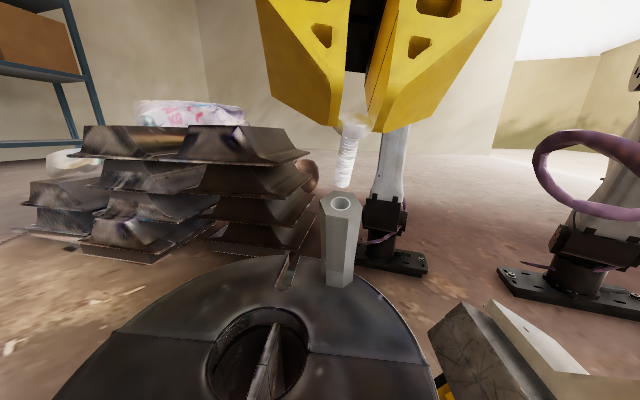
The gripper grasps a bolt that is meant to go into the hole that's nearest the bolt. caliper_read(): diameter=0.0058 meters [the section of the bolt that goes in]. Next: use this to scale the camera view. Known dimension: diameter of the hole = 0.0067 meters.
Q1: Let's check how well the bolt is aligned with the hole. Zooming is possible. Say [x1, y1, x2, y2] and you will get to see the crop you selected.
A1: [240, 70, 400, 230]
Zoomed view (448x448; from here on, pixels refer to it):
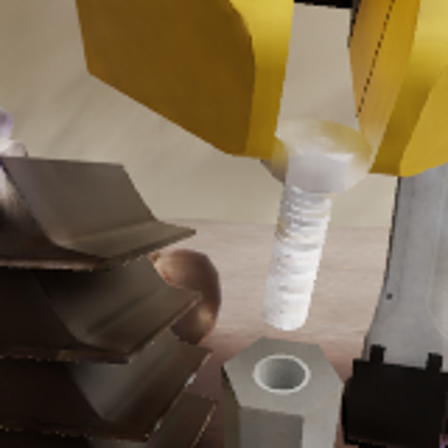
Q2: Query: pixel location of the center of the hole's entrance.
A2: [281, 373]
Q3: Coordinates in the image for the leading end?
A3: [283, 317]
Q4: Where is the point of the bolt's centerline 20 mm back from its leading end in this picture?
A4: [312, 172]
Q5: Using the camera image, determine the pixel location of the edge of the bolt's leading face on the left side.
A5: [260, 314]
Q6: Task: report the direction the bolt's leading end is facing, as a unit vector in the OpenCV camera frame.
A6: [-0.09, 0.74, 0.67]
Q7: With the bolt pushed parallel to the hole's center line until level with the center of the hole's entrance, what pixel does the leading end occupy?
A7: [280, 364]
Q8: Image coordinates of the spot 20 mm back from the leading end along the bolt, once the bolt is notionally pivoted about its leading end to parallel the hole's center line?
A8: [290, 171]
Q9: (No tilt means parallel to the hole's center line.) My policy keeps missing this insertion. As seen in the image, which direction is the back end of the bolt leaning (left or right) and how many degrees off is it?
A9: Right, 7 degrees
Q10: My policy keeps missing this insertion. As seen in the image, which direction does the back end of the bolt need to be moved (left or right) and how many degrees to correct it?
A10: Left, 7 degrees
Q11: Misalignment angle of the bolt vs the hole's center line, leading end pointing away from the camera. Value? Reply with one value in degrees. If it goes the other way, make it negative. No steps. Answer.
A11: -1
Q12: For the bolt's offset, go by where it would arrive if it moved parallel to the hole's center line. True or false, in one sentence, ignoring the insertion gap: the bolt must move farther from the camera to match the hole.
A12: False, it must not move farther from the camera.
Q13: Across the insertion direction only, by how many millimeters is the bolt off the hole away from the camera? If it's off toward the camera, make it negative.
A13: +1.9 mm
